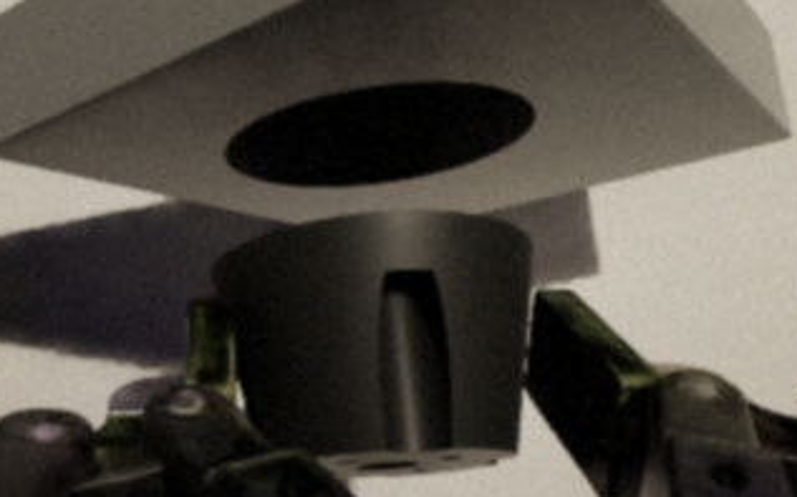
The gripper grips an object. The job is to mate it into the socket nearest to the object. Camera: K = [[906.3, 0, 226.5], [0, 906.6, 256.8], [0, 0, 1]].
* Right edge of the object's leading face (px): [532, 253]
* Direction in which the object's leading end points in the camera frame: [-0.05, -0.94, 0.33]
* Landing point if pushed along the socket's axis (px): [352, 133]
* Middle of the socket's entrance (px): [376, 142]
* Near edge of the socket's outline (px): [372, 86]
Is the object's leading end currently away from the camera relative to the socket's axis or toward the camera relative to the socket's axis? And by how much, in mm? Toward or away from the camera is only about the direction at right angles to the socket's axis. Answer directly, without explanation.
8.4 mm toward
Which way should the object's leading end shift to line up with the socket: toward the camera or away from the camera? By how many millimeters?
8.4 mm away
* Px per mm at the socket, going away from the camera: 1.5
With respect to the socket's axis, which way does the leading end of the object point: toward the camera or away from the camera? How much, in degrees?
8° away
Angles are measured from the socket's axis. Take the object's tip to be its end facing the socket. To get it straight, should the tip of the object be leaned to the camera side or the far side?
Lean it 8° to the camera side.
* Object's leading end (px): [368, 270]
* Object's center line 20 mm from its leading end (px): [378, 370]
